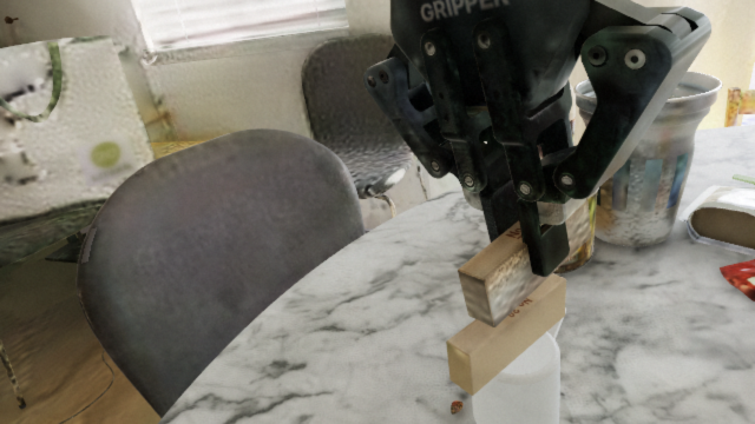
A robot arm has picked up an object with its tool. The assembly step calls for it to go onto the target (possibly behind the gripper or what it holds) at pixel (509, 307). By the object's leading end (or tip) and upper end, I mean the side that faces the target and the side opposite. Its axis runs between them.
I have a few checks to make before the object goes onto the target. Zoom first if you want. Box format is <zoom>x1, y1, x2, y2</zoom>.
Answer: <zoom>410, 144, 690, 424</zoom>
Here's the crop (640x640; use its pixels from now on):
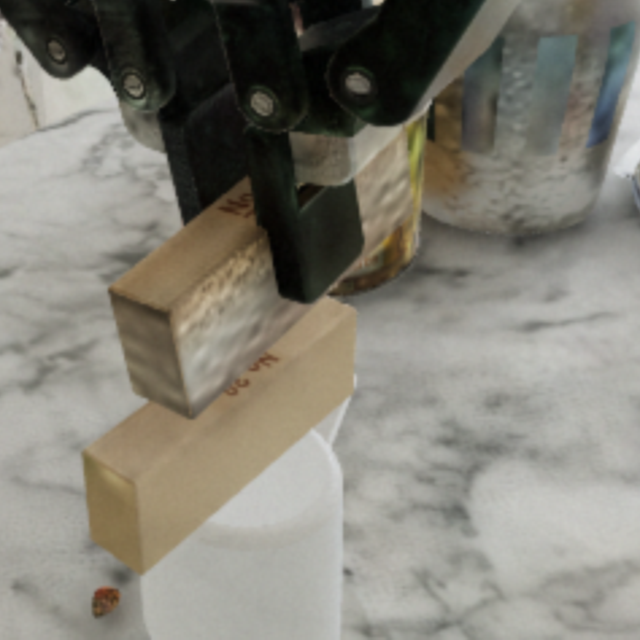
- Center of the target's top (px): (227, 374)
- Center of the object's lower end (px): (281, 298)
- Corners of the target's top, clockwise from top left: (76, 449), (301, 283), (361, 308), (134, 488)
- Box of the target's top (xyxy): [76, 283, 361, 488]
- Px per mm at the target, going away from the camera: 3.0
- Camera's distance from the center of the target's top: 24.2 cm
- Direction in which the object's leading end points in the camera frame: [0.27, 0.86, 0.43]
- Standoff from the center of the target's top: 21.7 mm
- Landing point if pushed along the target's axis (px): (281, 384)
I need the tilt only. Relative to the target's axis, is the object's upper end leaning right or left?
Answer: Left
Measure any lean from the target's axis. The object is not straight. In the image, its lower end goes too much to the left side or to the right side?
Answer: right
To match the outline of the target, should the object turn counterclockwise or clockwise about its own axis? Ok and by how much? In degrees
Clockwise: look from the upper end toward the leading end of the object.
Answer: 1° clockwise
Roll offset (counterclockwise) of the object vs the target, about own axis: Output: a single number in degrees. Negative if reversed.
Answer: 1
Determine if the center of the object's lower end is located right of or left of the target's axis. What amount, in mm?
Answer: 10.8 mm right
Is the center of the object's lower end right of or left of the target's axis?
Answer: Right
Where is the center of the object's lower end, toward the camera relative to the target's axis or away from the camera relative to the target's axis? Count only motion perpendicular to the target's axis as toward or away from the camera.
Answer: Toward
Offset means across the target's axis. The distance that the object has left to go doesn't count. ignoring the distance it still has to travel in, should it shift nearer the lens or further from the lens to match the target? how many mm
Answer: further from the lens, 2.3 mm
